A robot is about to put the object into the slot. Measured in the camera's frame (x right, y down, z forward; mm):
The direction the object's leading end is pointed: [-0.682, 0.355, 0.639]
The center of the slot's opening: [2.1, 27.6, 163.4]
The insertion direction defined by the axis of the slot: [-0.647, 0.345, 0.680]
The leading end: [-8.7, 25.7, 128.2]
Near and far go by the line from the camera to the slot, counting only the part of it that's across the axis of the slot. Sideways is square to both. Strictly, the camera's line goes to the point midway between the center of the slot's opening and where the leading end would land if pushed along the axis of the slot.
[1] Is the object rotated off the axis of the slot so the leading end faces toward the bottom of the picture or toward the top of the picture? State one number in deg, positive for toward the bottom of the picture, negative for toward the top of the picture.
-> 0
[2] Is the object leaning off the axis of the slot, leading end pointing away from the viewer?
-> No
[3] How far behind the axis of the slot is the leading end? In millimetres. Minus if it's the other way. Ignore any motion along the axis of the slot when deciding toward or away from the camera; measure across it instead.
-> -32.4
